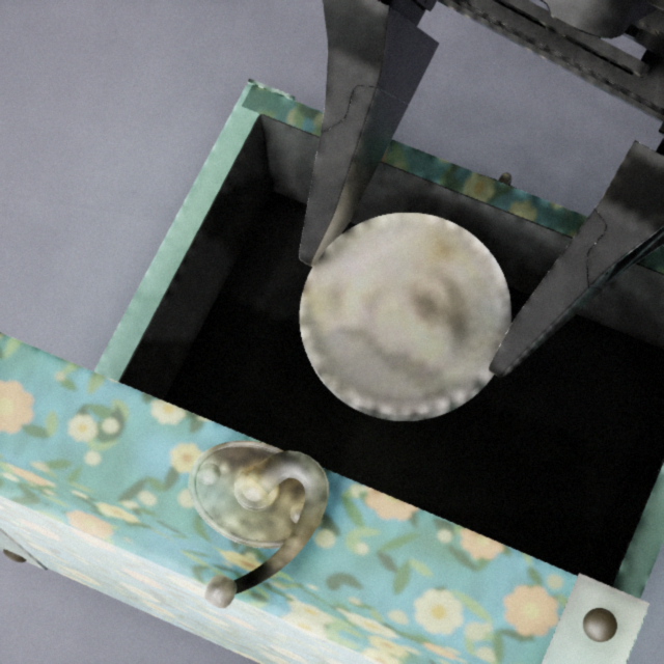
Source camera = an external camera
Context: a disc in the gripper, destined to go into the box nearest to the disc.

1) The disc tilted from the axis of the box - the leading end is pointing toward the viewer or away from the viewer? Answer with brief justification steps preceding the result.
Leading end at (406, 320)
10 mm back along its center line: (404, 310)
If it were straight, that would be at (406, 307)
The difference has a component of 3.0 px toward the viewer
At about 3.49 px/mm, that's 3.0 / 3.49 = 0.9 mm
Its upper end leans asin(0.9 / 10) = 5° that way, so its leading end points away from the viewer
Answer: away
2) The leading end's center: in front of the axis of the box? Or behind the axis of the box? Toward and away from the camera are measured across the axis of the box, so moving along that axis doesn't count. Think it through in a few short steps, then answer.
Leading end at (406, 320), box at (415, 362)
Gap along the axis ≈ 8.4 mm
Pushed straight in, it lands at (406, 332)
Its miss has a component of 30.6 px away from the viewer
Scale that way ≈ 3.41 px/mm
Offset = 30.6 / 3.41 = 9.0 mm
Answer: behind
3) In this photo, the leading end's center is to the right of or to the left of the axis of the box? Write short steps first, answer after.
Leading end at (406, 320), box at (415, 362)
Gap along the axis ≈ 8.4 mm
Pushed straight in, it lands at (406, 332)
Its miss has a component of 8.7 px to the left
Scale that way ≈ 3.65 px/mm
Offset = 8.7 / 3.65 = 2.4 mm
Answer: left
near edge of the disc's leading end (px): (406, 422)
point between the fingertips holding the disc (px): (407, 321)
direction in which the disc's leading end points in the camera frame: [0.10, 0.28, 0.95]
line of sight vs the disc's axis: 17°
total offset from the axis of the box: 9.3 mm
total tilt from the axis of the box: 6°
